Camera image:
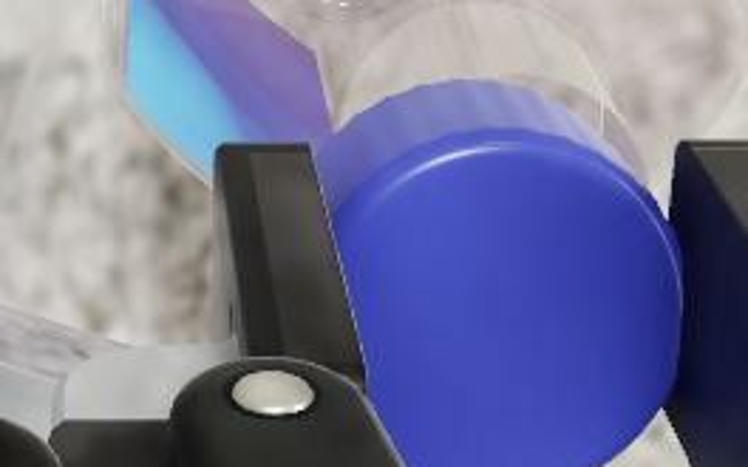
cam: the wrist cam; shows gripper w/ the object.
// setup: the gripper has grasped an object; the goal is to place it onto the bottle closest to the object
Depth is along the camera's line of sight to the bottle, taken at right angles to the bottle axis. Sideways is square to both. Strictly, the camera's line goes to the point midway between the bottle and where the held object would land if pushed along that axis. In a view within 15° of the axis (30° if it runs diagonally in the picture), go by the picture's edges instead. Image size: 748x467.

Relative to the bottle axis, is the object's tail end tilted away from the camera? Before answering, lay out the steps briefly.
Leading end at (462, 258)
10 mm back along its center line: (484, 295)
If it were straight, that would be at (479, 310)
The difference has a component of 12.2 px toward the camera
At about 11.43 px/mm, that's 12.2 / 11.43 = 1.1 mm
Its tail end leans asin(1.1 / 10) = 6° that way, so its leading end points away from the camera
So: No
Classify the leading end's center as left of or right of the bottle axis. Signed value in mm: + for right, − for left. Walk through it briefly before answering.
Leading end at (462, 258), bottle at (503, 209)
Gap along the axis ≈ 11.9 mm
Pushed straight on, it lands at (444, 203)
Its miss has a component of 53.7 px left
Scale that way ≈ 11.35 px/mm
Offset = 53.7 / 11.35 = 4.7 mm
So: -4.7
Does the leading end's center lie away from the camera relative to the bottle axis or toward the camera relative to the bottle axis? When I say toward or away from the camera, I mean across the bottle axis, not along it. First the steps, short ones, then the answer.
Leading end at (462, 258), bottle at (503, 209)
Gap along the axis ≈ 11.9 mm
Pushed straight on, it lands at (444, 203)
Its miss has a component of 25.1 px toward the camera
Scale that way ≈ 10.33 px/mm
Offset = 25.1 / 10.33 = 2.4 mm
So: Toward
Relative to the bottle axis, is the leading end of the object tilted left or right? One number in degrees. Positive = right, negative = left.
-4
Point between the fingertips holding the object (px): (487, 259)
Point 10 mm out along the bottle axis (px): (522, 256)
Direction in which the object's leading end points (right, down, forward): [0.01, -0.19, 0.98]
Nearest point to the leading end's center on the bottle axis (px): (525, 265)
